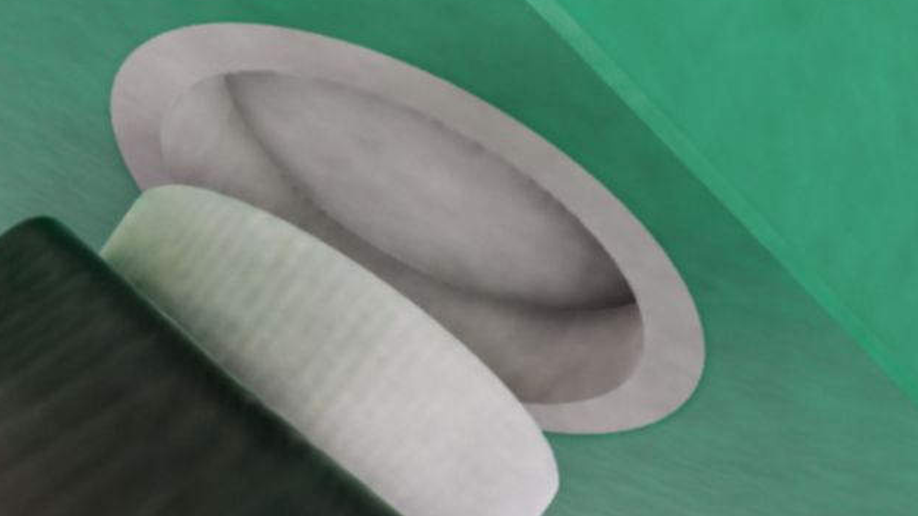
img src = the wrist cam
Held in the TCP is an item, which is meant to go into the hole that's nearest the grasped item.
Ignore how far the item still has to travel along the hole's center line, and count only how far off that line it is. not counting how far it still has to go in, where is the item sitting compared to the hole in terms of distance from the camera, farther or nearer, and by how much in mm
nearer, 0.6 mm
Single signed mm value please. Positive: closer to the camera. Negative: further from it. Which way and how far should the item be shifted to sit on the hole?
-0.6
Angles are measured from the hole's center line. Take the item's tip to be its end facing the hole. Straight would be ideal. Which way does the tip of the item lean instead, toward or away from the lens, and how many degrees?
Toward the lens, 6°
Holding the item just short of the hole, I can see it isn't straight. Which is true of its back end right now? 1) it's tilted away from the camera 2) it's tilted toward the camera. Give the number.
1
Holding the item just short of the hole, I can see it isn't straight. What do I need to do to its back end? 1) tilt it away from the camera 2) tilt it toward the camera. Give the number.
2
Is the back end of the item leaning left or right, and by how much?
Left, 7°
